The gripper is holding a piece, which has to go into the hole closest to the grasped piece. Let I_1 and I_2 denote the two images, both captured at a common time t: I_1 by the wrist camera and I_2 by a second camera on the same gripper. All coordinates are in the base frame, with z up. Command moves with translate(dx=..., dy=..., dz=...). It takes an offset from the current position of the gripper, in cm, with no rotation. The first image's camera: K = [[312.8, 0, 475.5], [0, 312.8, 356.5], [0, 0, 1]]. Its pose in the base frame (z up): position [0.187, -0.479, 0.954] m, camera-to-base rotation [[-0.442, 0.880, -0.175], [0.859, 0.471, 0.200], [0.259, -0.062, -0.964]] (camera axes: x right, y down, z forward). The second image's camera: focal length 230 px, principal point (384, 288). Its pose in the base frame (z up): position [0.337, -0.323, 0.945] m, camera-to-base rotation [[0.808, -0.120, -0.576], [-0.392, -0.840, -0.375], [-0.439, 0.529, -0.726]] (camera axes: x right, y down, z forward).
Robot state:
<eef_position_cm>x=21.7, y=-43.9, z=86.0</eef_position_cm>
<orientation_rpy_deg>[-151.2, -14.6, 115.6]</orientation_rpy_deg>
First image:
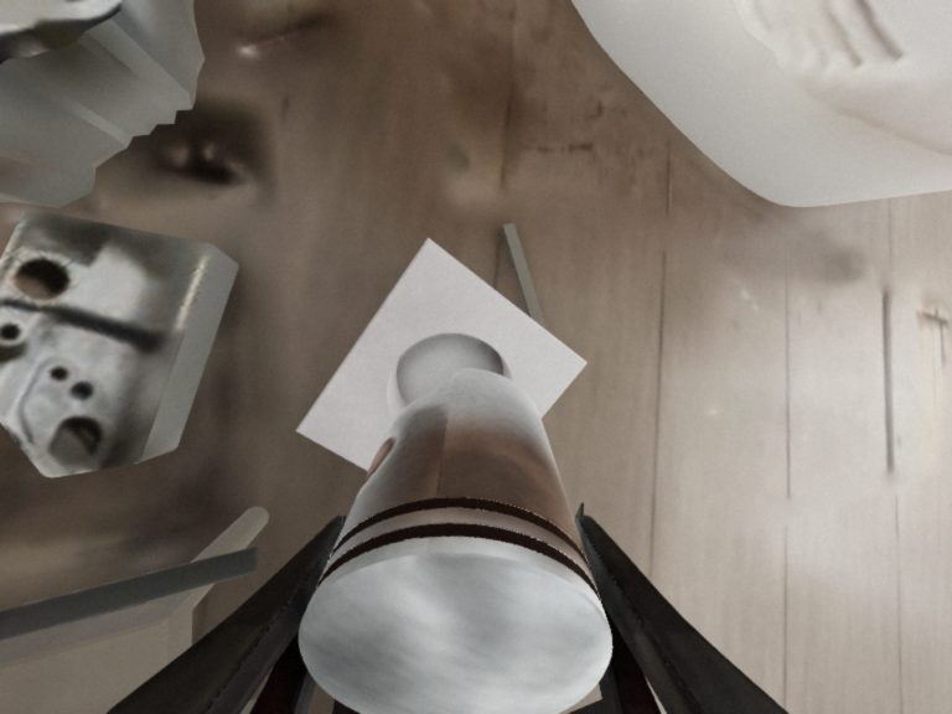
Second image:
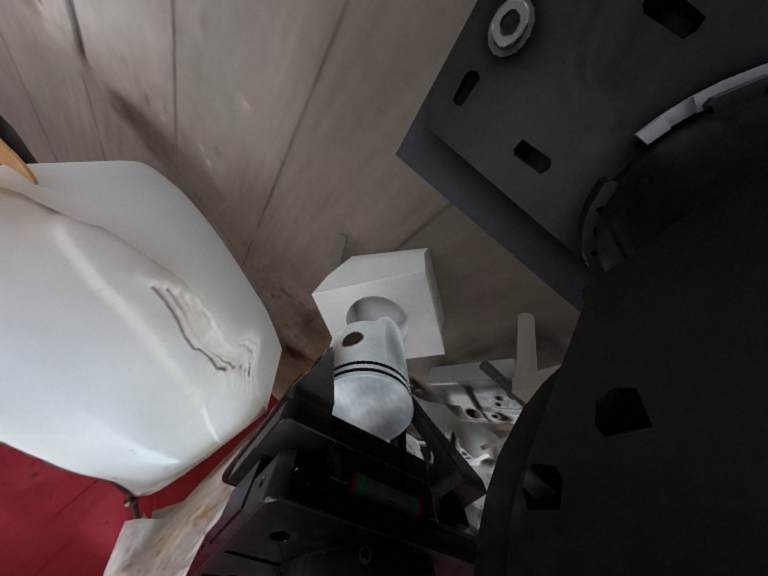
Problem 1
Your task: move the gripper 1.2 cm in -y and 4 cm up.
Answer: translate(dx=0.0, dy=-1.2, dz=4.0)
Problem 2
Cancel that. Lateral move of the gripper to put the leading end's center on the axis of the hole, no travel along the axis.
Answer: translate(dx=0.0, dy=-0.7, dz=0.0)
